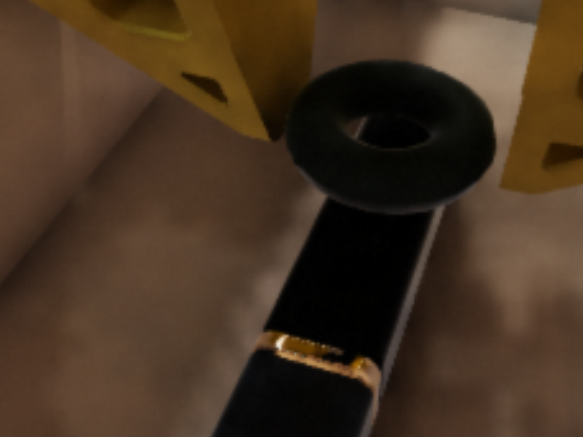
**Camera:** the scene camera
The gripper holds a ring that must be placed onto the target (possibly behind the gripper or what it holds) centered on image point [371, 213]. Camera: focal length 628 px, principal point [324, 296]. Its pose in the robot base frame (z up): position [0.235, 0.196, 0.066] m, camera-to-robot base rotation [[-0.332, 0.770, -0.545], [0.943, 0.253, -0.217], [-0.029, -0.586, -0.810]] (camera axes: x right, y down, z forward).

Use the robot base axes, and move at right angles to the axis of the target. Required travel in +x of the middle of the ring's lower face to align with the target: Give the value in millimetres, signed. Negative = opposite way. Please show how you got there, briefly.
Move right ≈ -1.5 mm, along [-0.25, 0.97, 0.00]
Move away from the camera ≈ -6.7 mm, along [-0.97, -0.25, 0.00]
x: -1.5 × -0.25 + -6.7 × -0.97 = 6.9 mm
=> 6.9

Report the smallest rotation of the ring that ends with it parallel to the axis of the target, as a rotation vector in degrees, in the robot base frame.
[0, 5, 0]

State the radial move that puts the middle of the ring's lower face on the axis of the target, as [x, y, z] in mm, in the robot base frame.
[6.9, 0.2, 0.0]

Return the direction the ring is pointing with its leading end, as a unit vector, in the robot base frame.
[0.09, -0.01, -1.00]

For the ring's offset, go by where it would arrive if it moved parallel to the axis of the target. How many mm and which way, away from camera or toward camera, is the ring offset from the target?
6.7 mm away from the camera.

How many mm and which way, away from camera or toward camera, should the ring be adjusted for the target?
6.7 mm toward the camera.

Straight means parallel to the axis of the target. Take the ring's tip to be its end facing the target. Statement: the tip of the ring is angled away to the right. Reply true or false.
false

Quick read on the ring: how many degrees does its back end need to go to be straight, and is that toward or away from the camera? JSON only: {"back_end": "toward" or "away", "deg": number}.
{"back_end": "toward", "deg": 5}

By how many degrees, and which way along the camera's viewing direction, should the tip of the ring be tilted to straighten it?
5° away from the camera

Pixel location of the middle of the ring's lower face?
[387, 152]

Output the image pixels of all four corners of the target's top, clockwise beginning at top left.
[372, 97], [461, 114], [369, 378], [252, 344]

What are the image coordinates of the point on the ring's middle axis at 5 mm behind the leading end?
[390, 118]

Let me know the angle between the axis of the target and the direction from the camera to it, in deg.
43

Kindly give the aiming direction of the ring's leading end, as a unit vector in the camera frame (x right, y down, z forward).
[-0.01, 0.65, 0.76]

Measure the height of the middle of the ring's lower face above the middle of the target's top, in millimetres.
4.3

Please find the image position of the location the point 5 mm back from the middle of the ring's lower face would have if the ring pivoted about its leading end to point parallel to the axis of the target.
[389, 121]

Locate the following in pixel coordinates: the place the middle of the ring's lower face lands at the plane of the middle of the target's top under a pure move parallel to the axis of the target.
[385, 177]
